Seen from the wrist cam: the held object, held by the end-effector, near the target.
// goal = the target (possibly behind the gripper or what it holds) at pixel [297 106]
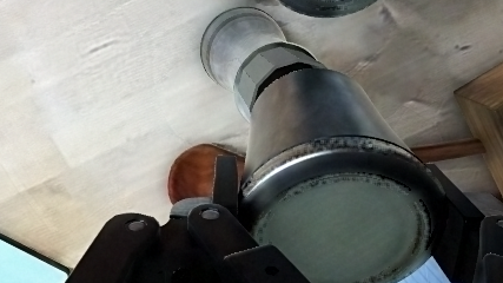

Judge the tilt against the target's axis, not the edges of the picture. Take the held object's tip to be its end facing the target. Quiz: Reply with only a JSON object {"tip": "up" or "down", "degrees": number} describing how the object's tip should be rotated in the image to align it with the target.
{"tip": "down", "degrees": 18}
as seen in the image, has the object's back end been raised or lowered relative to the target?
it's been lowered.
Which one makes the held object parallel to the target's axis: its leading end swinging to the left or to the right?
Left
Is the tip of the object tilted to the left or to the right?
The tip is tilted to the right.
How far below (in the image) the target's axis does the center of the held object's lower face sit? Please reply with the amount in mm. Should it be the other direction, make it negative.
1
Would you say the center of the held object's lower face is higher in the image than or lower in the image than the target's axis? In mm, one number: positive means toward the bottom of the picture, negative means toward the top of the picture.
1
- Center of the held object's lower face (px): (309, 119)
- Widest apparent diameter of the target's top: 97 px
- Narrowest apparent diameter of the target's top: 89 px
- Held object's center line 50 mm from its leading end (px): (333, 211)
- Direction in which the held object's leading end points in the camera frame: [0.02, -0.52, 0.86]
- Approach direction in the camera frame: [-0.09, -0.23, 0.97]
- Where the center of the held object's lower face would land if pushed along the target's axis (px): (298, 108)
